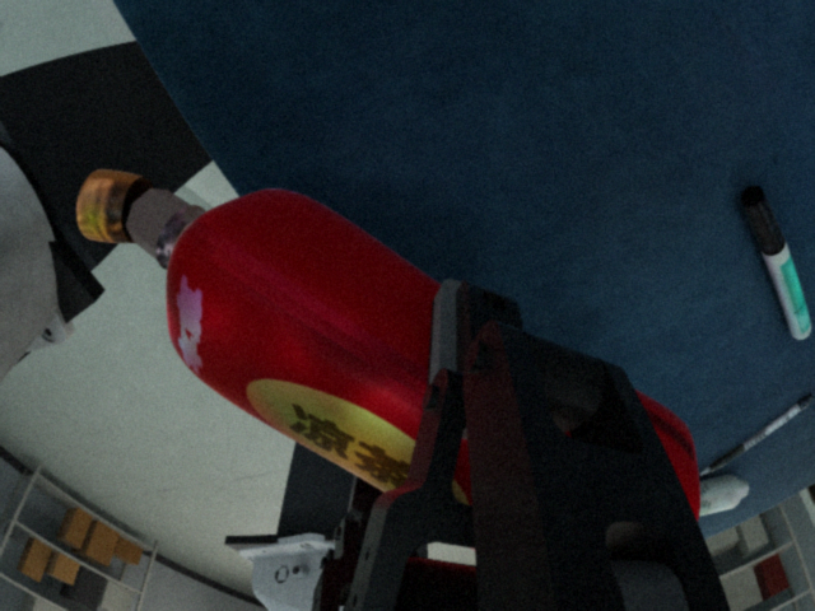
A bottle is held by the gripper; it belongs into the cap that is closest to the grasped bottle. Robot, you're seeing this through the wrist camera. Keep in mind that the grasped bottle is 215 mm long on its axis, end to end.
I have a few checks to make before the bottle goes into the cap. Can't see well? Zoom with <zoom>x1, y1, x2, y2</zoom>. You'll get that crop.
<zoom>60, 90, 350, 380</zoom>
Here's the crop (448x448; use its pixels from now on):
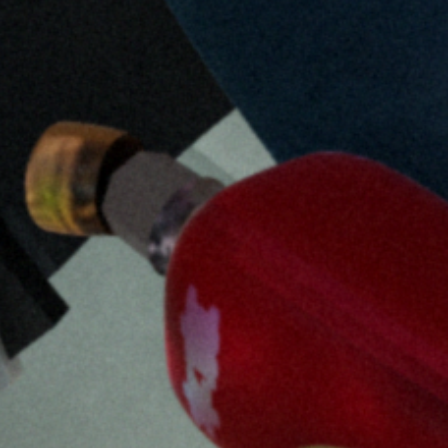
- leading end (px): (138, 192)
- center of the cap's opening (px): (122, 185)
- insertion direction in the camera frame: [-0.98, -0.18, -0.12]
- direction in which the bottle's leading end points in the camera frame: [-0.85, -0.51, 0.13]
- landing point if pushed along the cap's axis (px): (120, 190)

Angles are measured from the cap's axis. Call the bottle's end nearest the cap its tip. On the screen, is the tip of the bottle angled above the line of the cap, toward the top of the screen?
Yes

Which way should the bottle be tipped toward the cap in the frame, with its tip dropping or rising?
dropping

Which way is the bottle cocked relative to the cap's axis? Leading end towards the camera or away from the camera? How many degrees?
17° away

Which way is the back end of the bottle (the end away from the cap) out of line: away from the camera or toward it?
Toward it

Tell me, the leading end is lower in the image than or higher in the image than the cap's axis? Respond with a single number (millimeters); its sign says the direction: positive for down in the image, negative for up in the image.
1.4

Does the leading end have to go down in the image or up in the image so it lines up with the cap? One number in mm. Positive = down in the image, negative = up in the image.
-1.4
